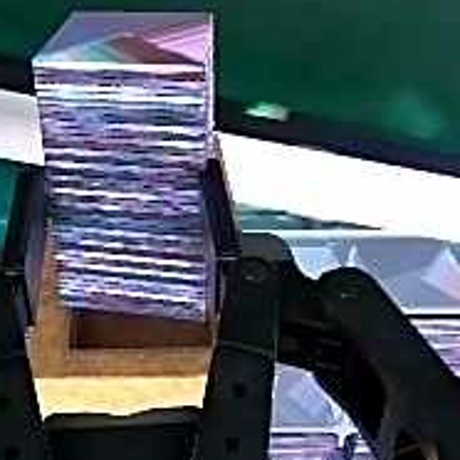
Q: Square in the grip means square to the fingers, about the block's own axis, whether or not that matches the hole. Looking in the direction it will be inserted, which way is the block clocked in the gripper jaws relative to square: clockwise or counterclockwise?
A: Clockwise

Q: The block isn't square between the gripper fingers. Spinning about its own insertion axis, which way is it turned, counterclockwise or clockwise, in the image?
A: clockwise

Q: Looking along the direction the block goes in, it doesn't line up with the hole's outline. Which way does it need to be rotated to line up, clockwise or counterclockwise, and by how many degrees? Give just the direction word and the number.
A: counterclockwise 10.8

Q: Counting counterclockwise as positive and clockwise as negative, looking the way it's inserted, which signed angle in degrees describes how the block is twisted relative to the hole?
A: -10.8°

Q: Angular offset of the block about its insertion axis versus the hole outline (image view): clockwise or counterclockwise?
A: clockwise

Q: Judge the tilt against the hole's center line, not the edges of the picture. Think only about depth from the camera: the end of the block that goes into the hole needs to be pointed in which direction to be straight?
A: Away from the camera

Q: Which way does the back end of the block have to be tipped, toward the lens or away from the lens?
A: Toward the lens

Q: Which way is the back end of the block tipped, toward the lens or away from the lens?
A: Away from the lens

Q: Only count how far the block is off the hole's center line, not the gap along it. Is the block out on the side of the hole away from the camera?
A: Yes

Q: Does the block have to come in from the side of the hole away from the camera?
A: Yes
